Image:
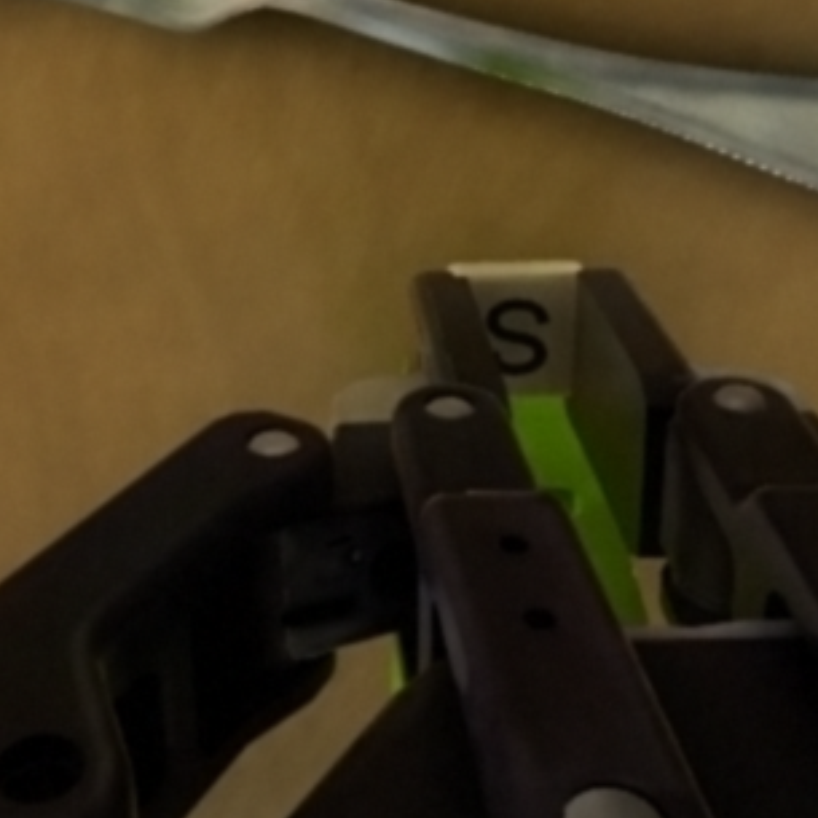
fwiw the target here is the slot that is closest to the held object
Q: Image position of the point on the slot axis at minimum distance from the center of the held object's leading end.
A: (528, 373)
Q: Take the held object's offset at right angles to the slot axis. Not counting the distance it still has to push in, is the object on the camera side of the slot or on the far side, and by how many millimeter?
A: On the camera side, 6 mm.
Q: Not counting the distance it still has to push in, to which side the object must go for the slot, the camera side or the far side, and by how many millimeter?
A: To the far side, 6 mm.
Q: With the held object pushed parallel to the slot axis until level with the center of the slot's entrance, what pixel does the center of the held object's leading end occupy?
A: (492, 516)
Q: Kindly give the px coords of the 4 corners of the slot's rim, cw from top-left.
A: (440, 475), (576, 490), (583, 515), (441, 500)
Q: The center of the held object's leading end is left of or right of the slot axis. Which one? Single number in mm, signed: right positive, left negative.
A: -2
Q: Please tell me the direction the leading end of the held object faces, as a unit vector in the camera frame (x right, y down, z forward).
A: [0.01, 0.95, 0.31]
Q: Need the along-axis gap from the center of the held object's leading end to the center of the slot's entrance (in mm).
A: 20 mm
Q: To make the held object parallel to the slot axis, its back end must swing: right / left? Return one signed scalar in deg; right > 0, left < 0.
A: 5
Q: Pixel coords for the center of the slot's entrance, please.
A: (510, 495)
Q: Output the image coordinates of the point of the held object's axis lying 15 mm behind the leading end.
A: (515, 292)
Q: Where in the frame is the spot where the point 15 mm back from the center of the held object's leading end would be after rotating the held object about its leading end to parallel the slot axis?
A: (525, 293)
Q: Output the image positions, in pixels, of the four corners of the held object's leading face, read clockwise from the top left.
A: (441, 385), (573, 382), (582, 398), (446, 401)
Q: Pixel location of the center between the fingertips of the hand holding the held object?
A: (511, 335)
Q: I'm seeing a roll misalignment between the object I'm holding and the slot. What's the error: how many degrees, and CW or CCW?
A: 6° CCW
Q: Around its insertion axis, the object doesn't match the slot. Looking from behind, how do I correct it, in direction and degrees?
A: Clockwise by 6°
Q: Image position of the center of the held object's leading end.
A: (510, 391)
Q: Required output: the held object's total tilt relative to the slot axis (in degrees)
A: 5°
